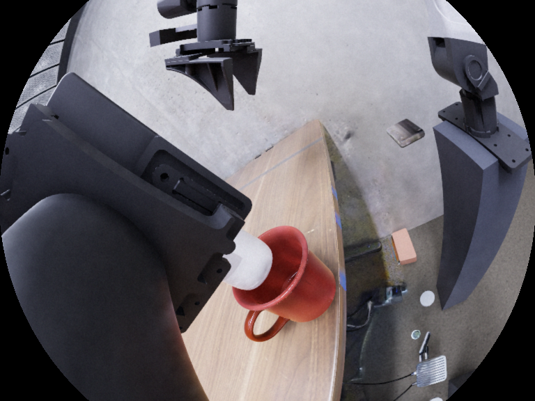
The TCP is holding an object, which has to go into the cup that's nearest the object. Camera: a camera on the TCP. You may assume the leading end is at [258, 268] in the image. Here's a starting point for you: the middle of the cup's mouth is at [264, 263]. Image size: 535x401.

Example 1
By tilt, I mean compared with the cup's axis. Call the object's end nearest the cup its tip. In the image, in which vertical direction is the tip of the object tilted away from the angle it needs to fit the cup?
Up

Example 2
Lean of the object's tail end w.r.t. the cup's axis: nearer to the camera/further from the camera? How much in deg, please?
Further, 6 deg

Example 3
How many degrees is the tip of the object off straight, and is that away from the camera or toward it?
6°, toward the camera

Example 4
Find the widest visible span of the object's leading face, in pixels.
43 px

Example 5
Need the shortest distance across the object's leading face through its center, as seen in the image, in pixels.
22 px

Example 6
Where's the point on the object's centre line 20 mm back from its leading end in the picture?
[241, 260]

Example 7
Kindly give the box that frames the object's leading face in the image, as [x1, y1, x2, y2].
[245, 249, 273, 289]

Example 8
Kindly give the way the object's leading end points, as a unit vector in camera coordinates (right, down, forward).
[0.75, 0.55, 0.37]

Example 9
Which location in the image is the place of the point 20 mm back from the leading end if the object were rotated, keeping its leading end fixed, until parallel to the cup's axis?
[243, 258]

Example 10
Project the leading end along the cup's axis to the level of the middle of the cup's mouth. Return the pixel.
[261, 270]

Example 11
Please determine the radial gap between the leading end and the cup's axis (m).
0.0076 m
